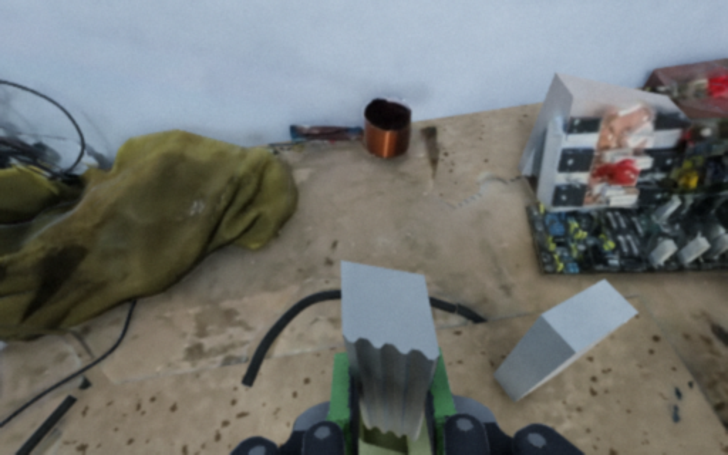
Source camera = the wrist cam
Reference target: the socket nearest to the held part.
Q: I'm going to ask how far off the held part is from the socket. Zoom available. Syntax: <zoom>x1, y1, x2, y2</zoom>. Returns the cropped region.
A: <zoom>280, 215, 520, 455</zoom>
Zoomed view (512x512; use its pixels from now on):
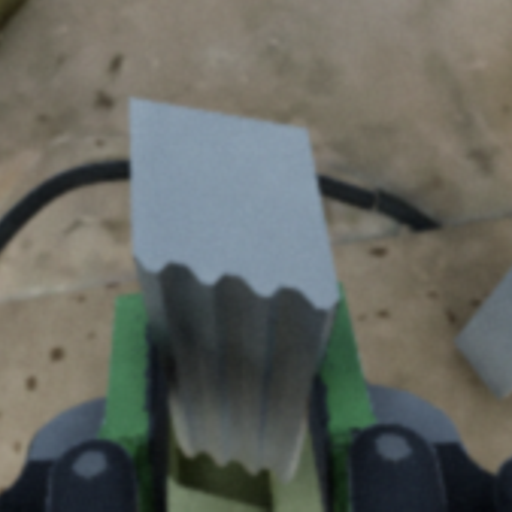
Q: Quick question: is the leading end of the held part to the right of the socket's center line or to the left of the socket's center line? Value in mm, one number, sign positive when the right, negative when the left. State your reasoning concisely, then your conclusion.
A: Lower end at (229,406), socket at (217,434)
Gap along the axis ≈ 19.5 mm
Pushed straight in, it lands at (230,420)
Its miss has a component of 13.5 px to the right
Scale that way ≈ 3.68 px/mm
Offset = 13.5 / 3.68 = 3.7 mm
Answer: +3.7
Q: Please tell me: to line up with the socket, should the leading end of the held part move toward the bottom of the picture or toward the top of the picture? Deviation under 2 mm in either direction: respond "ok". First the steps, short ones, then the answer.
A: Lower end at (229,406), socket at (217,434)
Gap along the axis ≈ 19.5 mm
Pushed straight in, it lands at (230,420)
Its miss has a component of 13.4 px toward the top of the picture
Scale that way ≈ 4.09 px/mm
Offset = 13.4 / 4.09 = 3.3 mm
Answer: Down
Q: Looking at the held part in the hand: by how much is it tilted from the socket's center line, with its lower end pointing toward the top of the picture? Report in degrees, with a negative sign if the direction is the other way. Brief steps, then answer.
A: Lower end at (229,406)
50 mm back along its center line: (227,337)
If it were straight, that would be at (224,355)
The difference has a component of 18.8 px toward the top of the picture
At about 5.18 px/mm, that's 18.8 / 5.18 = 3.6 mm
Its upper end leans asin(3.6 / 50) = 4° that way, so its lower end points toward the bottom of the picture
Answer: -4
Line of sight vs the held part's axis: 15°
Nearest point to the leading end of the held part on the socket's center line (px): (215,420)
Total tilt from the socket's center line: 4°
